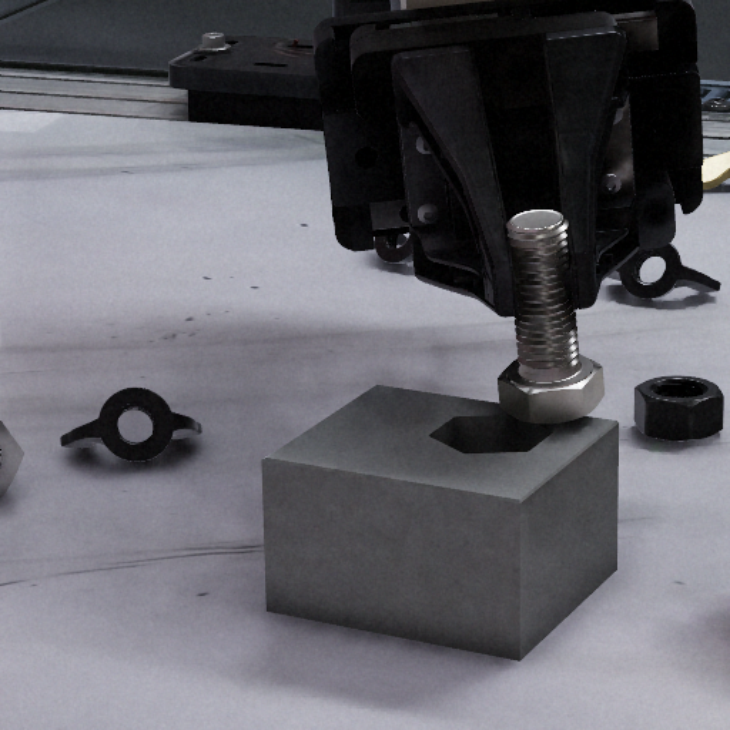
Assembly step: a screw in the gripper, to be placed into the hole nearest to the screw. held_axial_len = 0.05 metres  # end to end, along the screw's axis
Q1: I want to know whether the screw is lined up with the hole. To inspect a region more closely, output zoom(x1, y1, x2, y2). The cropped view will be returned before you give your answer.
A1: zoom(370, 170, 730, 530)
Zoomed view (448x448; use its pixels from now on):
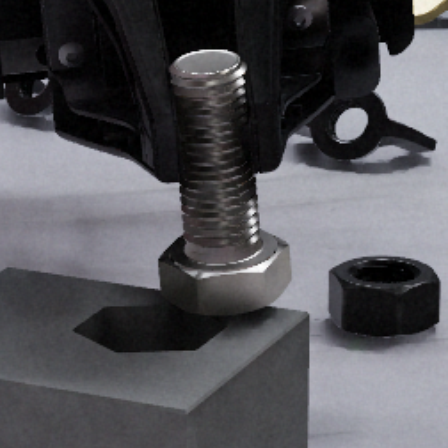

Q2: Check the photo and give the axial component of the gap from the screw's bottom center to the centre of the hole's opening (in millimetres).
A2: 2.6 mm

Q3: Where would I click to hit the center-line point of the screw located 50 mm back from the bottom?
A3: (207, 62)

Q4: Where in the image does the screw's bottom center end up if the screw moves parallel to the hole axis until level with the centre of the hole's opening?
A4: (226, 304)

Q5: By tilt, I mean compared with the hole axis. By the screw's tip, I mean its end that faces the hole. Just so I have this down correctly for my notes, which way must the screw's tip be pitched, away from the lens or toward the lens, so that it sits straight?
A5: Toward

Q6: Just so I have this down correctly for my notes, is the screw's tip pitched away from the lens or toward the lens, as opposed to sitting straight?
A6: Away

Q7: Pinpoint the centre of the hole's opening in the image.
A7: (149, 328)

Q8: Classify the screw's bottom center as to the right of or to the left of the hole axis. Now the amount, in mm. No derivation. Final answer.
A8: right, 15.4 mm

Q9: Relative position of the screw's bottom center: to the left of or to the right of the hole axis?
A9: right

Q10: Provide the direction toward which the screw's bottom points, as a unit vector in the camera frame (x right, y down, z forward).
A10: [0.11, 0.91, 0.41]

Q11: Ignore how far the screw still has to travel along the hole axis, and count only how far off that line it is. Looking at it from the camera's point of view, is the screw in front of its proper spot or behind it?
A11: behind

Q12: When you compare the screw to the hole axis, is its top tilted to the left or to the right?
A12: left

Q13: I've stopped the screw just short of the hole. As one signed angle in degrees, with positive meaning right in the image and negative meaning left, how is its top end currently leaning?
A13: -5°

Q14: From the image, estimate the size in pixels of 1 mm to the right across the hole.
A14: 5.1

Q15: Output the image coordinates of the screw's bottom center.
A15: (227, 292)
